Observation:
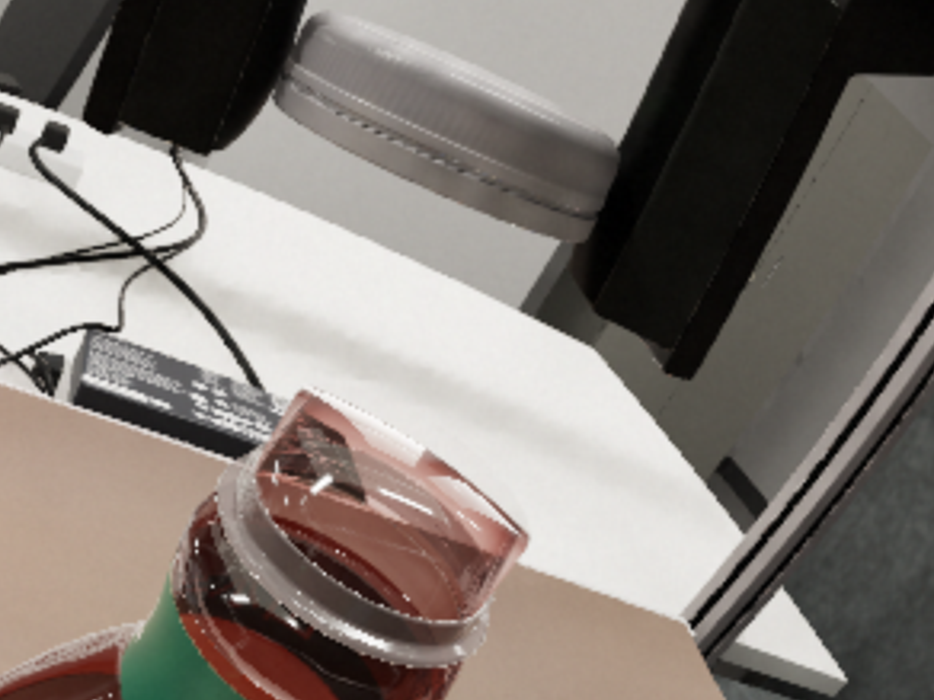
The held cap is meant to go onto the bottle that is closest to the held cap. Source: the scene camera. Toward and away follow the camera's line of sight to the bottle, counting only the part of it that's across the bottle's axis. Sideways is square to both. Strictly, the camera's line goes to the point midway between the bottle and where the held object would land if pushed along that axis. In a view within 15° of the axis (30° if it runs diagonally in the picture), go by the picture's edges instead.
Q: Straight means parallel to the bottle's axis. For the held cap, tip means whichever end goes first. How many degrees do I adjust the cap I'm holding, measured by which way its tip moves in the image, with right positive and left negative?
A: -5.1°
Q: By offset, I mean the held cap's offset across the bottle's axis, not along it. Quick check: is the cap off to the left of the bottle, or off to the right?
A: It's off to the left.
